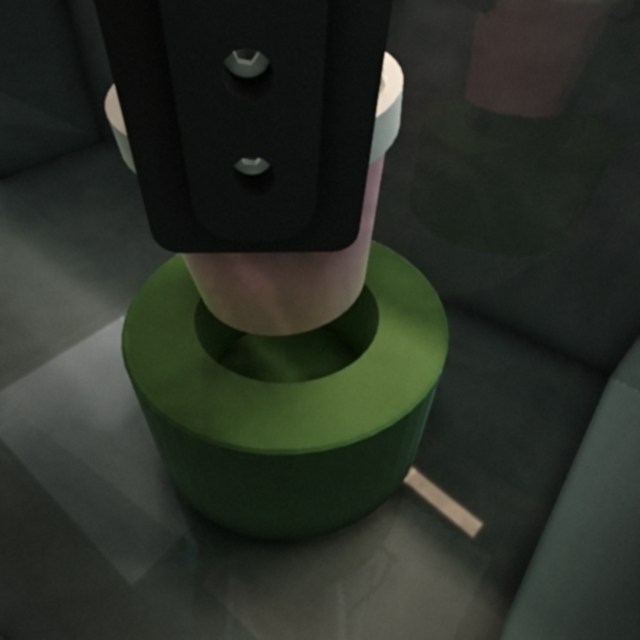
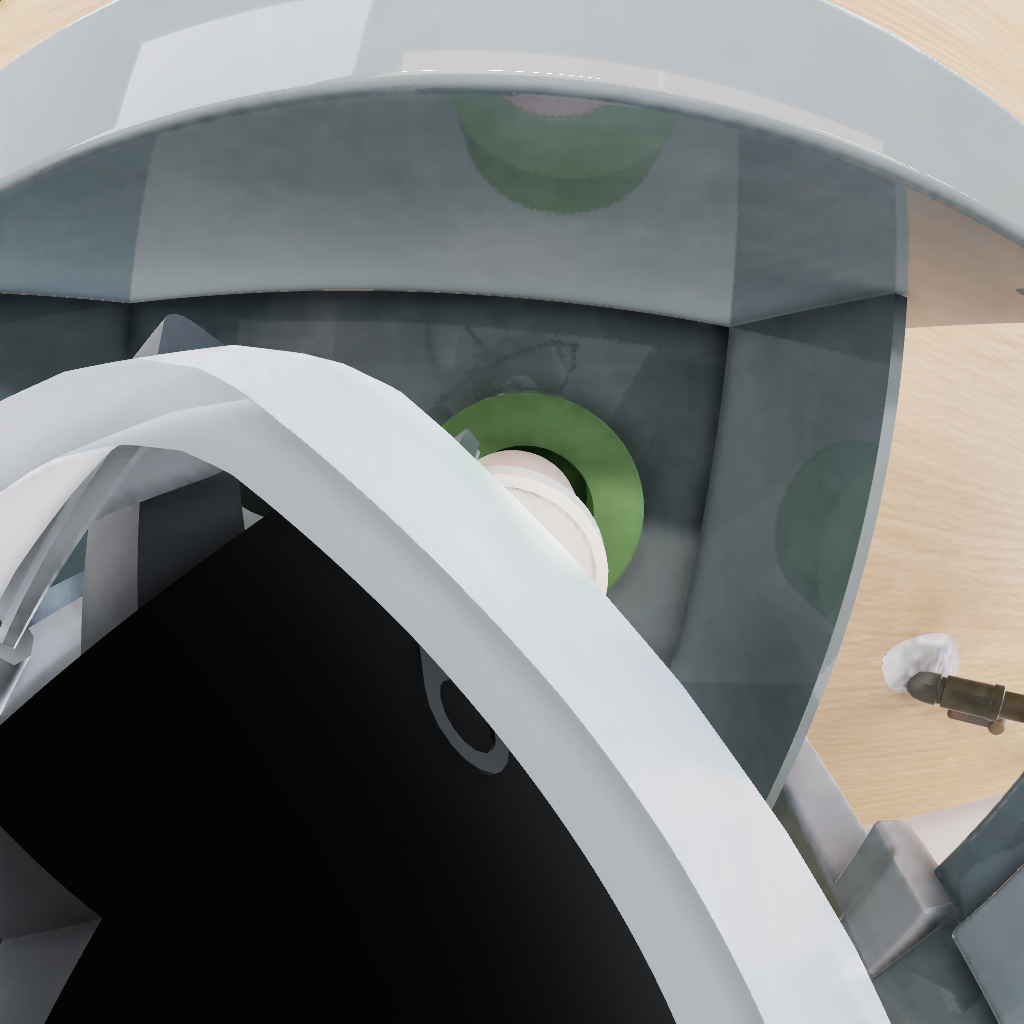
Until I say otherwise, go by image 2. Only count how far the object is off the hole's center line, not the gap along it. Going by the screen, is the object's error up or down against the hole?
The error is up on the screen.

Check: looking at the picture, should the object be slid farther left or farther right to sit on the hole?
Farther right

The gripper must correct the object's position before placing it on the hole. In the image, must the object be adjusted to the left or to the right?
To the right

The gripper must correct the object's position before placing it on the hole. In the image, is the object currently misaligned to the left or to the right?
To the left

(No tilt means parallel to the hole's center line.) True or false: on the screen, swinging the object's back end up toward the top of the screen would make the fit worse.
False
